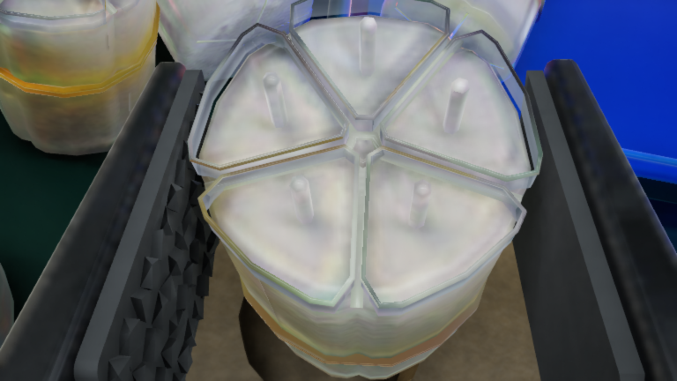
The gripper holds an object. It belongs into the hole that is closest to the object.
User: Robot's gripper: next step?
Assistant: Tilt the object's back end 14° to the right, pivoting on its leading end. Shift the object 3.4 mm toward the bottom of the picture. Then slide it straight in.
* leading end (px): (363, 275)
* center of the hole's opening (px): (335, 318)
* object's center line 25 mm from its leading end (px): (363, 231)
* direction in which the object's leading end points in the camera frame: [0.03, 0.37, 0.93]
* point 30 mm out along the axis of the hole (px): (372, 281)
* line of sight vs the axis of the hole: 17°
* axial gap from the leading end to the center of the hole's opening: 21.7 mm
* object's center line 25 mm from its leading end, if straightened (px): (402, 233)
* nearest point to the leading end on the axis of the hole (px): (360, 293)
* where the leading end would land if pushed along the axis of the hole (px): (337, 302)
